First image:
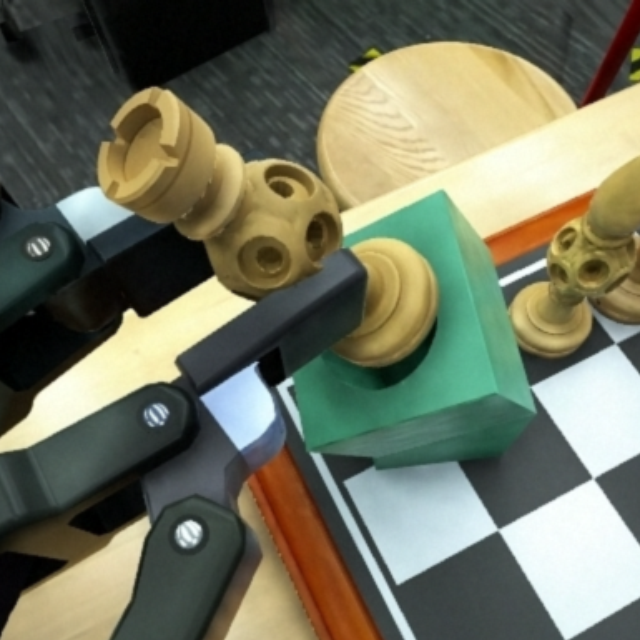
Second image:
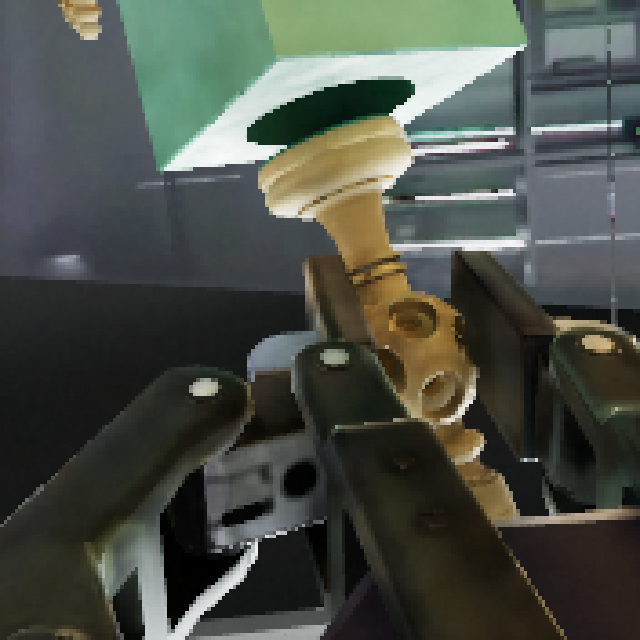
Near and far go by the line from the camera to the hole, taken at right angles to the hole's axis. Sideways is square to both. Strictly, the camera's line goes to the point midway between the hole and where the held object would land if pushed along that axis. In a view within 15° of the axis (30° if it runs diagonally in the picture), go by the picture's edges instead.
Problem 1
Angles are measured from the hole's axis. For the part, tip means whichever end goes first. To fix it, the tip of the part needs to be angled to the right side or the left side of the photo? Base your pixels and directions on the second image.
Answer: It needs to be angled to the right side.

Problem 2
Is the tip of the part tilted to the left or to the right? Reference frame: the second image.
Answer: The tip is tilted to the left.

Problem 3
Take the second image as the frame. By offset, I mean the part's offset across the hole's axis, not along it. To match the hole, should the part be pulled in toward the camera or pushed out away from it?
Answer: Pulled in

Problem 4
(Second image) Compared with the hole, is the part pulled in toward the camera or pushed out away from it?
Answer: Pushed out

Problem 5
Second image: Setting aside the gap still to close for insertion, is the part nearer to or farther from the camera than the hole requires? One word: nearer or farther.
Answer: farther

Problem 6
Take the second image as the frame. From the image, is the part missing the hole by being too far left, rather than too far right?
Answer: Yes

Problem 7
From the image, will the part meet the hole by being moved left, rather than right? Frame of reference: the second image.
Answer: No
